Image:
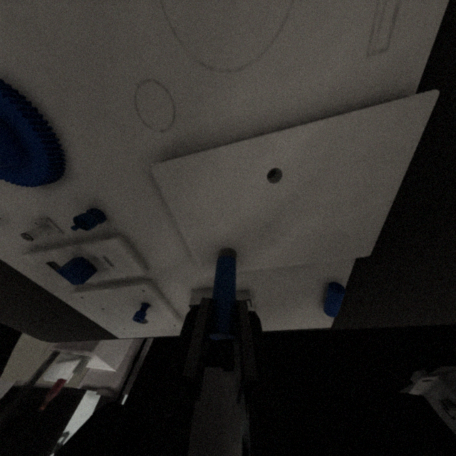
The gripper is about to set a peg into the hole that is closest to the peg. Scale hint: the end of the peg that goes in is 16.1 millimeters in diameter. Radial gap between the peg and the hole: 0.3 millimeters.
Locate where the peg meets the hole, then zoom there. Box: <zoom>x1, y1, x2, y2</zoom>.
<zoom>160, 220, 290, 350</zoom>
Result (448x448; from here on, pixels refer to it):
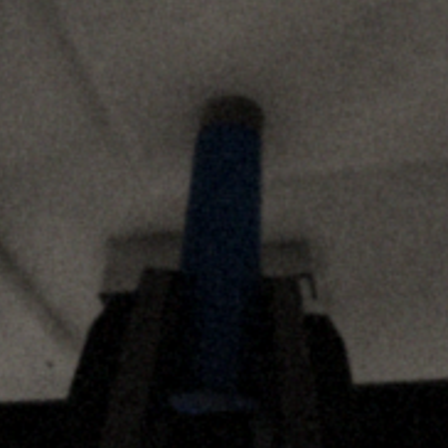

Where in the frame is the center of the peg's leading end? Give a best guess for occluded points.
(228,139)

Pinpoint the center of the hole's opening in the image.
(232,120)

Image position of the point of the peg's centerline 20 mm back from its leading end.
(223,220)

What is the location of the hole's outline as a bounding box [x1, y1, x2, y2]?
[199, 95, 264, 144]

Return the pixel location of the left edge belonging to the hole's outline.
(199,118)

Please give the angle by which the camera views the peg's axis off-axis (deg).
56

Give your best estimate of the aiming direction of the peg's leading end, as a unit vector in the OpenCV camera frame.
[0.04, -0.67, 0.74]

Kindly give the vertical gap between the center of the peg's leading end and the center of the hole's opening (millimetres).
8.7

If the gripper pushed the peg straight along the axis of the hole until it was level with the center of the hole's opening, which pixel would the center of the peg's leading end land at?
(230,114)

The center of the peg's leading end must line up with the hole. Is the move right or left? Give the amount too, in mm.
0.6 mm right

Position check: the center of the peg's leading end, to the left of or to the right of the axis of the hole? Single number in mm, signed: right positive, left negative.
-0.6

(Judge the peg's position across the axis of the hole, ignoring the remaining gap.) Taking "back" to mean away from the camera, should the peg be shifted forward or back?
back

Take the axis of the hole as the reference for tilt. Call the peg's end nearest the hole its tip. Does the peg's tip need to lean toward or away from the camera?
It needs to lean away from the camera.

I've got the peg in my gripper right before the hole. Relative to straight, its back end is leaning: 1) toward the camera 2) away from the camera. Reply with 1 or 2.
2

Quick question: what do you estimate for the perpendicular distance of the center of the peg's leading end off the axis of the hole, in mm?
2.2
